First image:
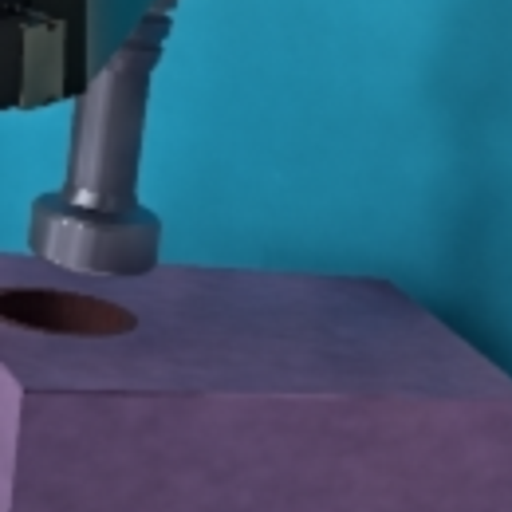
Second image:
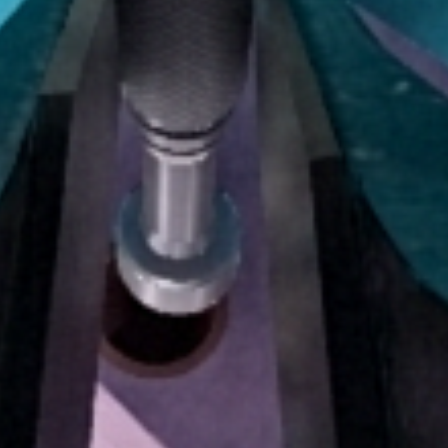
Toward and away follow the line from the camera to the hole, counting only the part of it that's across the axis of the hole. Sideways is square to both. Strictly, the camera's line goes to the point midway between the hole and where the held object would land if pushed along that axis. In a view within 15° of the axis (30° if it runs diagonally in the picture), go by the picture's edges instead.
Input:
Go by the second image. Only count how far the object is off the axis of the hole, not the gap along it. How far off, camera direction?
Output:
2.0 mm too far from the camera.

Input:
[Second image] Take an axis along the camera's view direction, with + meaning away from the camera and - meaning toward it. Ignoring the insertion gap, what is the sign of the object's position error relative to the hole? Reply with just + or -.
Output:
+

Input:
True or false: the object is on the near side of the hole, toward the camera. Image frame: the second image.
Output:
False

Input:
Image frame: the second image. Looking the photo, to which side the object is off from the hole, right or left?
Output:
Right

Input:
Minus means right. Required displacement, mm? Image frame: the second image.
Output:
3.3 mm

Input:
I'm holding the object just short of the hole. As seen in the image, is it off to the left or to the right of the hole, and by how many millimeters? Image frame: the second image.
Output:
To the right, 3.3 mm
